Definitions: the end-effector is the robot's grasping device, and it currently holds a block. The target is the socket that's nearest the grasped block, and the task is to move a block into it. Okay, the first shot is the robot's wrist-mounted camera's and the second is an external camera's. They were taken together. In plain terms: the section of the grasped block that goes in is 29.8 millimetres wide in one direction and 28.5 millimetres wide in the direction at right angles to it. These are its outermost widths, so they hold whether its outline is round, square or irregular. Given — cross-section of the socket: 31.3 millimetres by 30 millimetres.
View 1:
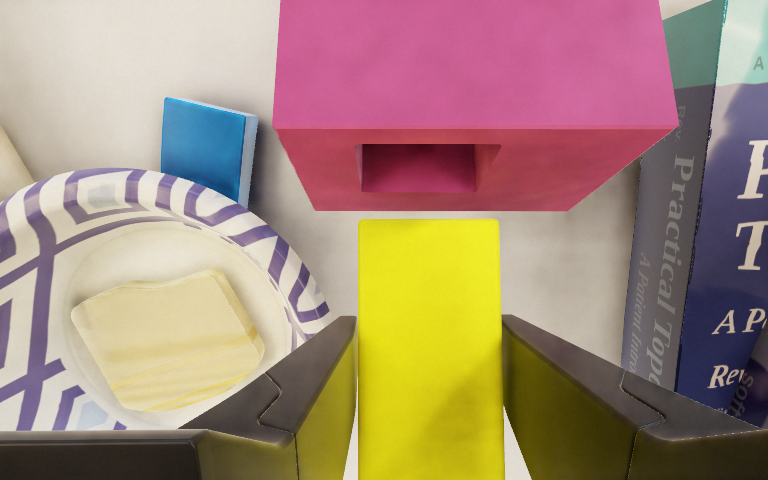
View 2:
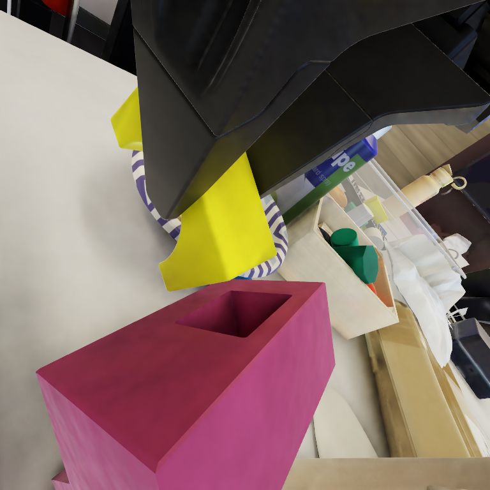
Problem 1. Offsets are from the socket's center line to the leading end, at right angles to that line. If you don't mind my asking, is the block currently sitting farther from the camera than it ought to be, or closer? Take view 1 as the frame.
farther
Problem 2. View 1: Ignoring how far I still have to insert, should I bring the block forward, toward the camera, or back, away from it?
I should bring it forward.
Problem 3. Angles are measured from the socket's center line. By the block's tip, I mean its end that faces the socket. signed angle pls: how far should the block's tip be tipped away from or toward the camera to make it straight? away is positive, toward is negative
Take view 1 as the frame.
+9.9°
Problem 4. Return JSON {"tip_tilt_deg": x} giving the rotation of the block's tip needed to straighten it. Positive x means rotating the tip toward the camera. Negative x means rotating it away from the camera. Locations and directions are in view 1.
{"tip_tilt_deg": -9.9}
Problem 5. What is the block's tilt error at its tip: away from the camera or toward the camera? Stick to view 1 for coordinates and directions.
The tip is off by 9.9° toward the camera.
